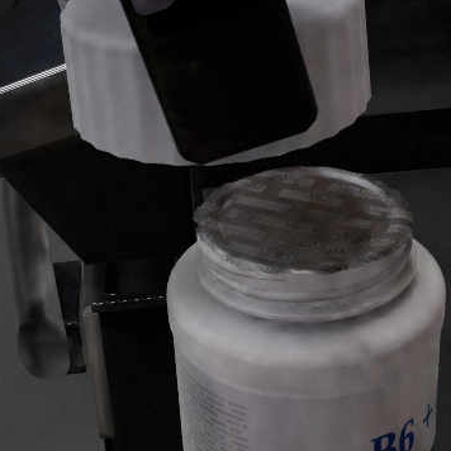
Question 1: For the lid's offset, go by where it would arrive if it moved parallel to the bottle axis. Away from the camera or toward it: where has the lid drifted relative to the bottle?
Toward it
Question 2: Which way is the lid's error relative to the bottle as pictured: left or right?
Left
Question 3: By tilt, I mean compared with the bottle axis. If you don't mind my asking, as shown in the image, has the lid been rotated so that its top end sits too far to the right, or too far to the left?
Its top end sits 3° too far to the left.
